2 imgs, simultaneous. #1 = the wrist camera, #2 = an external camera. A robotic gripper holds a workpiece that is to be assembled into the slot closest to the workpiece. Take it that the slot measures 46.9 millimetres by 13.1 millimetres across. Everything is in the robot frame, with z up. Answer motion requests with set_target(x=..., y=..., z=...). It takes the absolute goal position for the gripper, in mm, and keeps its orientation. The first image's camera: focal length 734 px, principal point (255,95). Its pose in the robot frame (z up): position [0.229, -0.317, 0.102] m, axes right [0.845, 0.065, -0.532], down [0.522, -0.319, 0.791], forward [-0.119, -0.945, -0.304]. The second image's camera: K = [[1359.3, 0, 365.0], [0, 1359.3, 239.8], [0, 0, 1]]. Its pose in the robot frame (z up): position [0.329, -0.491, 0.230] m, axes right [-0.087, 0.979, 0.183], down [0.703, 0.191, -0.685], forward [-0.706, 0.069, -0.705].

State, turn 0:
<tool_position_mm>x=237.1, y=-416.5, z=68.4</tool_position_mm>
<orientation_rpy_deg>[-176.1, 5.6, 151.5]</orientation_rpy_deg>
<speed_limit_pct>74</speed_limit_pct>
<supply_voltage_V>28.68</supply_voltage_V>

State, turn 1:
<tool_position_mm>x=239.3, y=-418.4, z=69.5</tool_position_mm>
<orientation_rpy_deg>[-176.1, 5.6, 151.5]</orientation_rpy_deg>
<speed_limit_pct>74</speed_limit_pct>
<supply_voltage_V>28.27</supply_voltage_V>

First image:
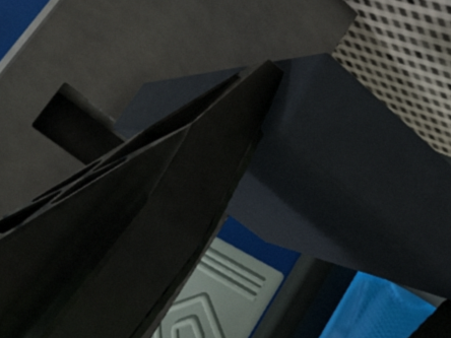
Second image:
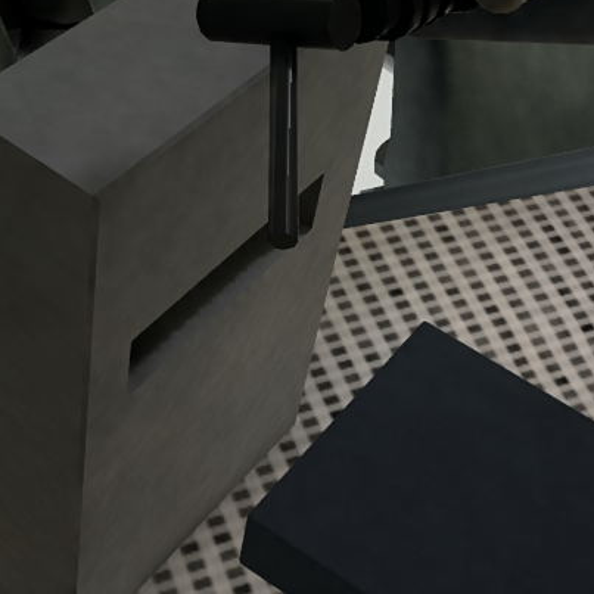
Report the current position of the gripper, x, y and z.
x=239.3, y=-418.4, z=69.5

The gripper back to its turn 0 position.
set_target(x=237.1, y=-416.5, z=68.4)

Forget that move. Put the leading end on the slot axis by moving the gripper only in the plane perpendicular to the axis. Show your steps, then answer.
Now at x=239.3, y=-418.4, z=69.5
Move by x=-7.4, y=4.1, z=6.2
x: 239.3 - 7.4 = 231.9
y: -418.4 + 4.1 = -414.3
z: 69.5 + 6.2 = 75.7
So: set_target(x=231.9, y=-414.3, z=75.7)

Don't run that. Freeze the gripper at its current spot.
set_target(x=239.3, y=-418.4, z=69.5)

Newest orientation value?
[-176.1, 5.6, 151.5]
